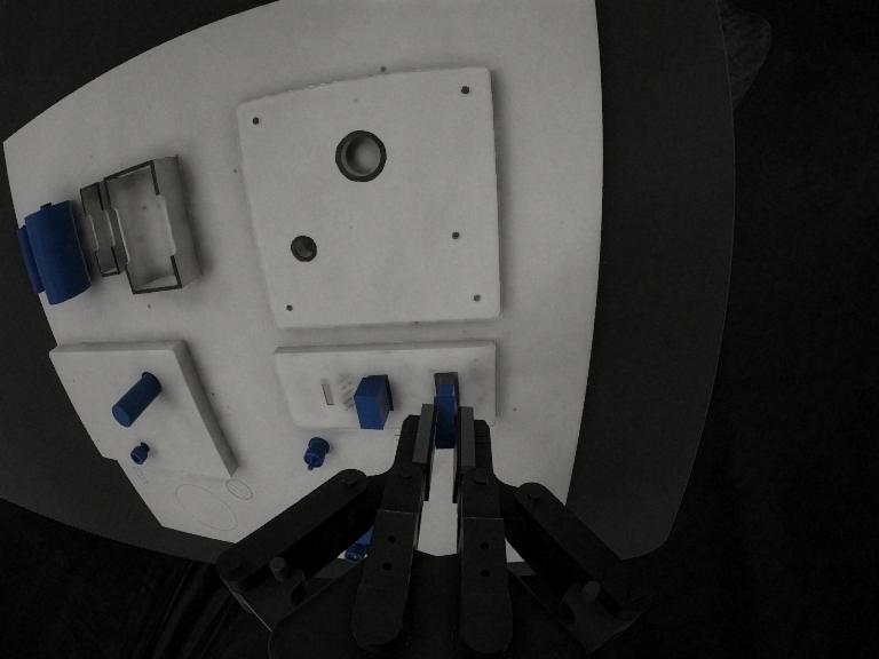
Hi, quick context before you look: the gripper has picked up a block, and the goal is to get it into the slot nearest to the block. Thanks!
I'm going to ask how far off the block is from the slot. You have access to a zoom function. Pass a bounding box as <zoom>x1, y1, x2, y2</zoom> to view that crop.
<zoom>380, 320, 520, 460</zoom>
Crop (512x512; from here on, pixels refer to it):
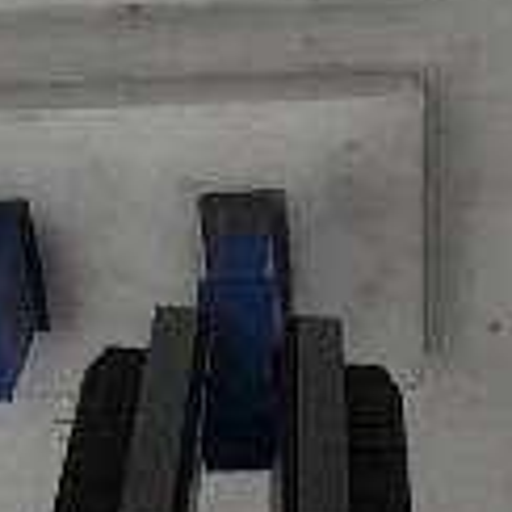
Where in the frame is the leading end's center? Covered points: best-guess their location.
(250, 288)
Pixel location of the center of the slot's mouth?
(247, 263)
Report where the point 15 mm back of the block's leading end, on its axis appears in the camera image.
(243, 372)
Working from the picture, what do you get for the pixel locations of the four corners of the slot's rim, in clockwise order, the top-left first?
(215, 206), (270, 204), (278, 317), (225, 318)
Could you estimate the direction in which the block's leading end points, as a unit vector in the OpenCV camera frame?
[0.07, -0.53, 0.84]
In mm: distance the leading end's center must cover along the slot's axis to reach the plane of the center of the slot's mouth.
17 mm
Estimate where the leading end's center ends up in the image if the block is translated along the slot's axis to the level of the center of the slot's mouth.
(255, 213)
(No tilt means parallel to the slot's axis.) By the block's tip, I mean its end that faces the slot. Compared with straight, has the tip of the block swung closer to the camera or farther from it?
closer
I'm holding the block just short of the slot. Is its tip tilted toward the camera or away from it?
Toward the camera.
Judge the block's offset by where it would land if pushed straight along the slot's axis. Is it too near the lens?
Yes
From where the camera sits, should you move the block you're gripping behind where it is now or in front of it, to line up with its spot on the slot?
Behind
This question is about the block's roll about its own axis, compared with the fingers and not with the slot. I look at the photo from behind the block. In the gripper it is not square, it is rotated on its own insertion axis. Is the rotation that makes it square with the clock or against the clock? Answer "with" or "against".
with
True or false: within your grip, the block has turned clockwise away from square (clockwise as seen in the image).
False
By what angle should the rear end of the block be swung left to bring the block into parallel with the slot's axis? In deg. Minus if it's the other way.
-1
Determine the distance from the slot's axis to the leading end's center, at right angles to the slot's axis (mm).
8
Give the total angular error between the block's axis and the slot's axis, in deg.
5
